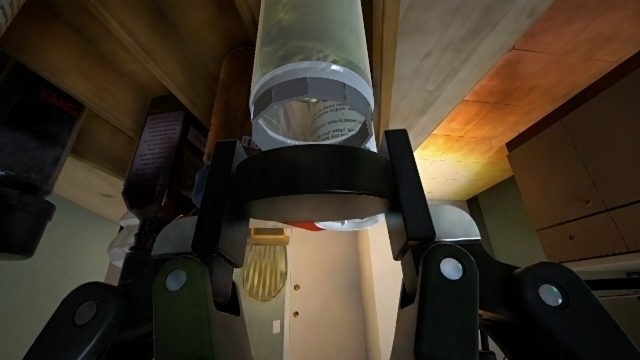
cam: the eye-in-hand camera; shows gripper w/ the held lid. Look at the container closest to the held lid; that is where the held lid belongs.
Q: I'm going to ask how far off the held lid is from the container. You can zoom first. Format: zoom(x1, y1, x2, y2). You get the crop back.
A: zoom(180, 0, 430, 250)
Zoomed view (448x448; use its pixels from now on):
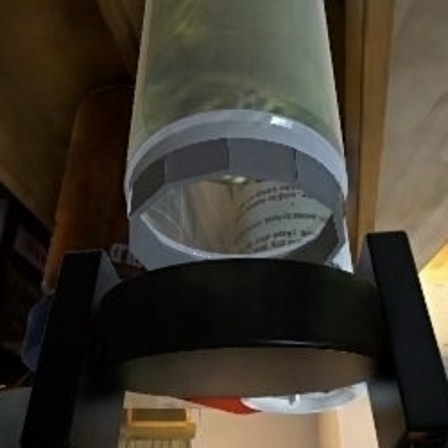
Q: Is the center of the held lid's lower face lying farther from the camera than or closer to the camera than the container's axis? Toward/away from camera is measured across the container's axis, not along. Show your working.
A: Leading end at (240, 313), container at (237, 246)
Gap along the axis ≈ 16.5 mm
Pushed straight on, it lands at (239, 240)
Its miss has a component of 6.3 px closer to the camera
Scale that way ≈ 2.8 px/mm
Offset = 6.3 / 2.8 = 2.2 mm
Answer: Closer
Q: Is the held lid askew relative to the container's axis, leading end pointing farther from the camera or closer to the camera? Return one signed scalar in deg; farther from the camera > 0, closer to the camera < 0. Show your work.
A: If it were straight, the held lid would be seen about 64° from end-on
It's seen about 72° from end-on
Its back end leans 72 - 64 = 8° farther from the camera, so its leading end points closer to the camera
Answer: -8
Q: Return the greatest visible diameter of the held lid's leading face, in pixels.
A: 281 px
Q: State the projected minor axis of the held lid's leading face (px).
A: 89 px
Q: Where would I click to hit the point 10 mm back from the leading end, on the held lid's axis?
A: (242, 366)
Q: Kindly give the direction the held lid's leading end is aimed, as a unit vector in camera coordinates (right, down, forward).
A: [-0.04, -0.96, 0.29]
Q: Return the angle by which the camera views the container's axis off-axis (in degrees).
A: 56 deg
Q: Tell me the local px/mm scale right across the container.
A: 4.8
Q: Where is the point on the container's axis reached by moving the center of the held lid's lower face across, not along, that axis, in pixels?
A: (238, 318)
